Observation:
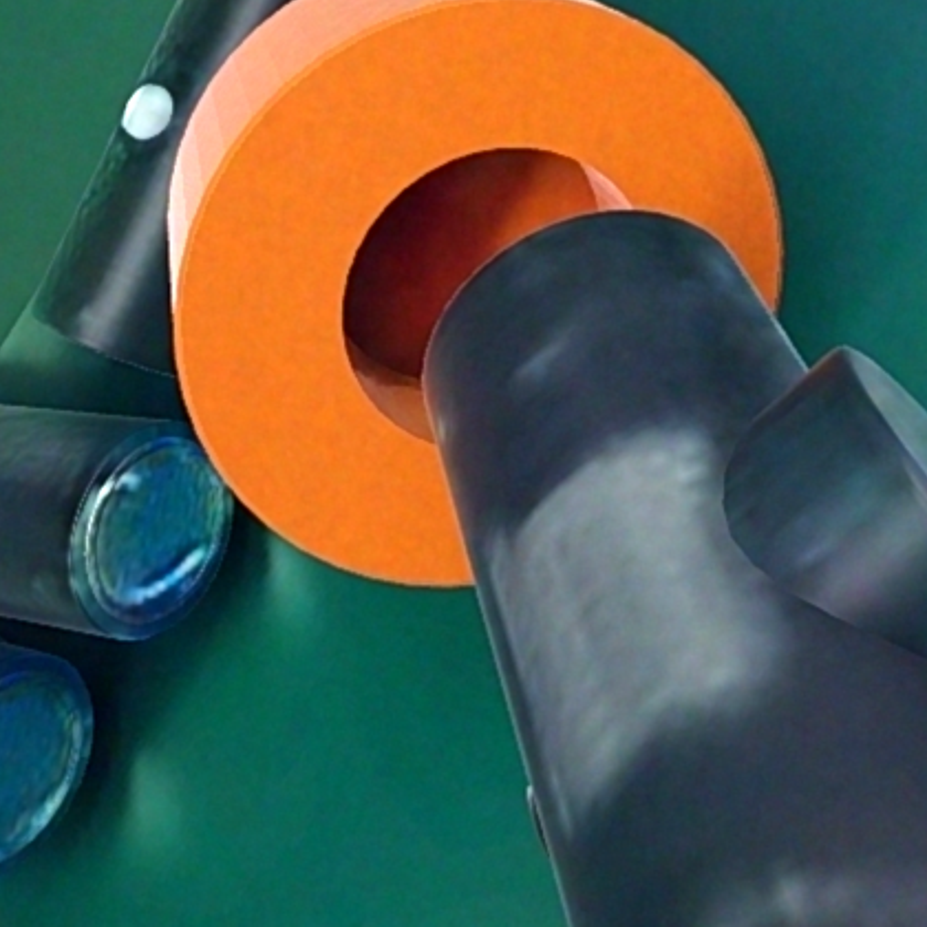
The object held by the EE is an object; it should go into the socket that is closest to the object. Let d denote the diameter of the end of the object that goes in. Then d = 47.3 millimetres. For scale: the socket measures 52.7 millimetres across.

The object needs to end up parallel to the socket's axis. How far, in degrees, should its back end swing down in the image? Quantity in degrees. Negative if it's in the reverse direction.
-17
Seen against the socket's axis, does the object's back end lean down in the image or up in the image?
down
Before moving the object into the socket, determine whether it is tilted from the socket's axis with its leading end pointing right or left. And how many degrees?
right, 1 degree
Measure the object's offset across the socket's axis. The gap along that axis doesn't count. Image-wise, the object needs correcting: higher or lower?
Lower
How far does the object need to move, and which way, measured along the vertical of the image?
6.9 mm toward the bottom
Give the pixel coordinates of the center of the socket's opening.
[504, 302]
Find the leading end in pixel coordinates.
[589, 344]
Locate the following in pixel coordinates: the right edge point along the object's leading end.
[744, 322]
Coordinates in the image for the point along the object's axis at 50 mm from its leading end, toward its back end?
[724, 643]
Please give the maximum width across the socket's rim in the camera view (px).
325 px
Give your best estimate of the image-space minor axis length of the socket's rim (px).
288 px
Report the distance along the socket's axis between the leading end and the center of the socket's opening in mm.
36.2 mm
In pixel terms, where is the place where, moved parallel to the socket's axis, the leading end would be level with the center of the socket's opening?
[520, 260]
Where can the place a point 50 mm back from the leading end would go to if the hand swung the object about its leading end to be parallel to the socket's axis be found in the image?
[739, 529]
